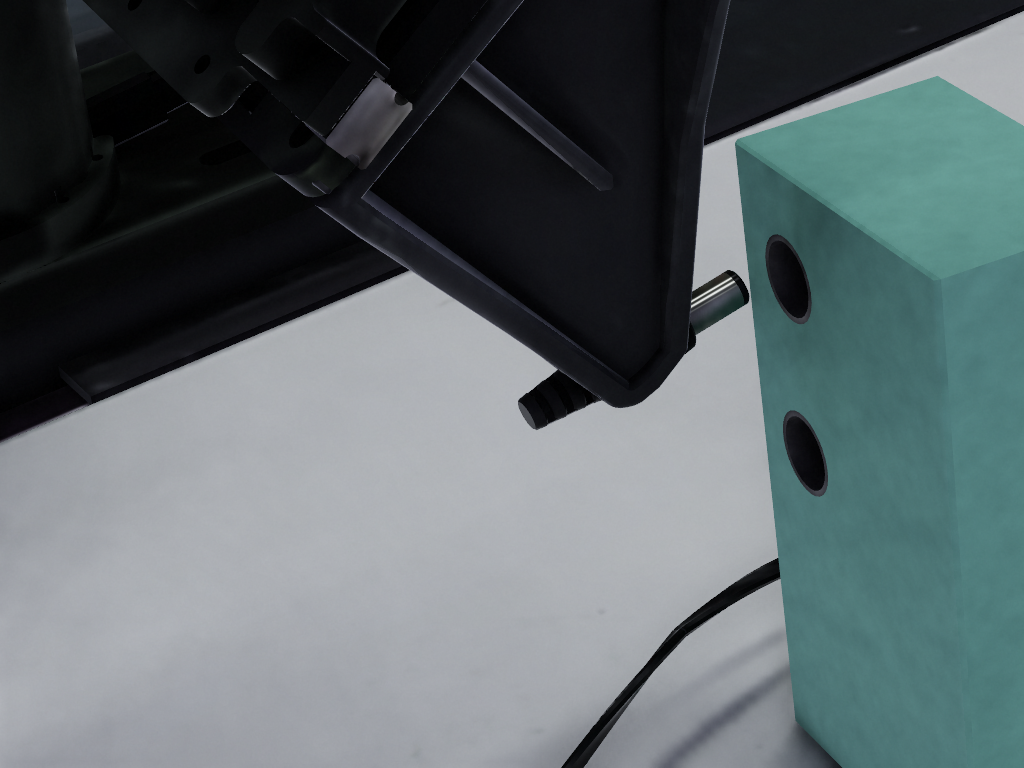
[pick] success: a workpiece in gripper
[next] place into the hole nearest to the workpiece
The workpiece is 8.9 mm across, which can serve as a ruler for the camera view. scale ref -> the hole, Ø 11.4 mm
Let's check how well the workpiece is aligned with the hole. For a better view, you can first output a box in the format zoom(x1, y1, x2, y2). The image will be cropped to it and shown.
zoom(670, 170, 840, 340)
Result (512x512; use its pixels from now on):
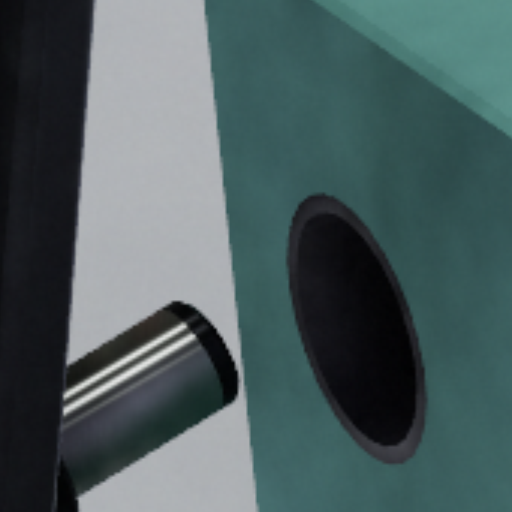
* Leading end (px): (209, 347)
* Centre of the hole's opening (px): (356, 329)
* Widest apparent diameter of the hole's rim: 243 px
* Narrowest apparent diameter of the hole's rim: 96 px
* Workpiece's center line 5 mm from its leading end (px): (121, 401)
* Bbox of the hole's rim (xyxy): [296, 212, 416, 446]
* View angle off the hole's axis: 66.7 degrees
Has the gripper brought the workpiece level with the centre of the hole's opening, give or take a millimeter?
No
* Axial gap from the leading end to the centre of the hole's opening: 5.8 mm
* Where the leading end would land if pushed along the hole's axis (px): (317, 311)
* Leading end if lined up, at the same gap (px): (247, 365)
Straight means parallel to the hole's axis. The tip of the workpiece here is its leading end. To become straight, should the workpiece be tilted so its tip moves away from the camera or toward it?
It should be tilted so its tip moves away from the camera.
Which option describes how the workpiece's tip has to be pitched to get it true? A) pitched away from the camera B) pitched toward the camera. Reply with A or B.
A
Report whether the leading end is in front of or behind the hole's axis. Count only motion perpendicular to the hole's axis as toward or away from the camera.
Behind
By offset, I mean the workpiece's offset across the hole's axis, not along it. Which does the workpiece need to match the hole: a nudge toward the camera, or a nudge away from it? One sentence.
It needs a nudge toward the camera.
